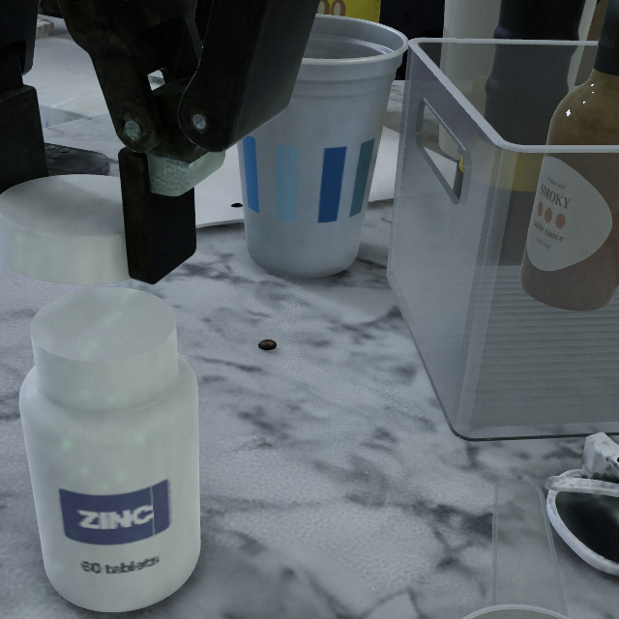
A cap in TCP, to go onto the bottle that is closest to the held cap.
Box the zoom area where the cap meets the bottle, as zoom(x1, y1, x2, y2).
zoom(0, 150, 310, 460)
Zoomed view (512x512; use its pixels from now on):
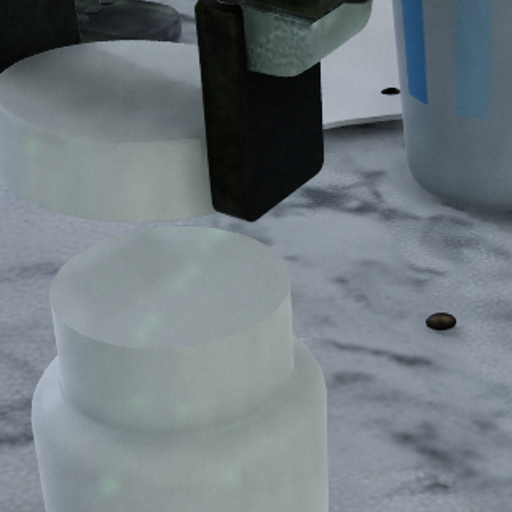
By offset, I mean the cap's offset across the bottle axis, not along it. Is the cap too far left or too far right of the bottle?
left
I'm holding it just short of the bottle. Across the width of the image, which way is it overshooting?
To the left.
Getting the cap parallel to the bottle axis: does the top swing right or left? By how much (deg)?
Left, 3.3 deg
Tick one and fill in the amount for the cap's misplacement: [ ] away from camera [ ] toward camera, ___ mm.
Away from camera, 7 mm
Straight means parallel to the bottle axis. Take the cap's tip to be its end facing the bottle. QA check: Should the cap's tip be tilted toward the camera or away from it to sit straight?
The tip should be tilted 2.3° away from the camera.
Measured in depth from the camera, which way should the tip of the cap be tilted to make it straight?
Away from the camera
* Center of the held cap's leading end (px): [141, 161]
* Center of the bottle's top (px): [172, 282]
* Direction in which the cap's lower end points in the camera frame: [-0.09, 0.88, 0.46]
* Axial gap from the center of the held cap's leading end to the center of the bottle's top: 20 mm
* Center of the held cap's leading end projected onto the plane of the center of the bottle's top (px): [151, 264]
